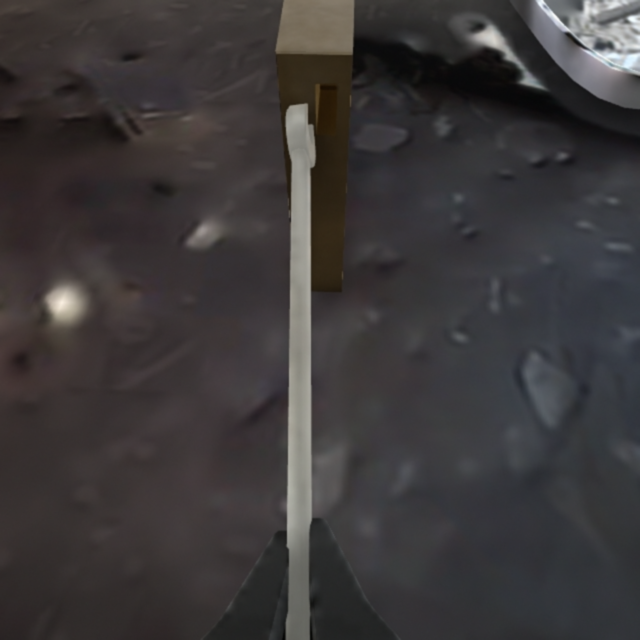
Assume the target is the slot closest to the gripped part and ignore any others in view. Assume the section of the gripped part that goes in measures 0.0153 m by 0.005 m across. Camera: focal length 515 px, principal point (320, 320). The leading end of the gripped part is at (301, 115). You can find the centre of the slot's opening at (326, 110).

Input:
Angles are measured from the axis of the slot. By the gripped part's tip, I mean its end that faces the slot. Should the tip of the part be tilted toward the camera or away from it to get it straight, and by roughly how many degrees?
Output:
Away from the camera, 10.0°
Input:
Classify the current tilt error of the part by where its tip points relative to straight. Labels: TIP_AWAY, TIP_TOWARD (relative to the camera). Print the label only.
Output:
TIP_TOWARD
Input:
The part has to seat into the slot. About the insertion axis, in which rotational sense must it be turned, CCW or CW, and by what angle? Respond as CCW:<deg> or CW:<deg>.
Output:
CW:8.7
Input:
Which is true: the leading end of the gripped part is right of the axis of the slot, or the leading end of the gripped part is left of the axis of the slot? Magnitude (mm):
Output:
left, 6.5 mm
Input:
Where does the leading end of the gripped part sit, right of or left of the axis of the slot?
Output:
left
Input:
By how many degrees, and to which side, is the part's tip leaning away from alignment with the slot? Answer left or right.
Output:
4.2 degrees, left
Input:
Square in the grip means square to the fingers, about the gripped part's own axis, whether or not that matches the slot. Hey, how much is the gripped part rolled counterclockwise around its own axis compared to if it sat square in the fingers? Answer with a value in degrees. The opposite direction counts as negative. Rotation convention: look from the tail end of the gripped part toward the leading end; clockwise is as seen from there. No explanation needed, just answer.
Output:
9.7
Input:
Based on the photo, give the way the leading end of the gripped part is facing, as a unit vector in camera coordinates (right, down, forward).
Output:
[-0.01, -0.93, 0.37]
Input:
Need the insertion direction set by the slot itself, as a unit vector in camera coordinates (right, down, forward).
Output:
[0.05, -0.85, 0.53]
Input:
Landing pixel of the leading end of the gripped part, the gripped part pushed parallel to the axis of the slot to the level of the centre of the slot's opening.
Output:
(302, 107)
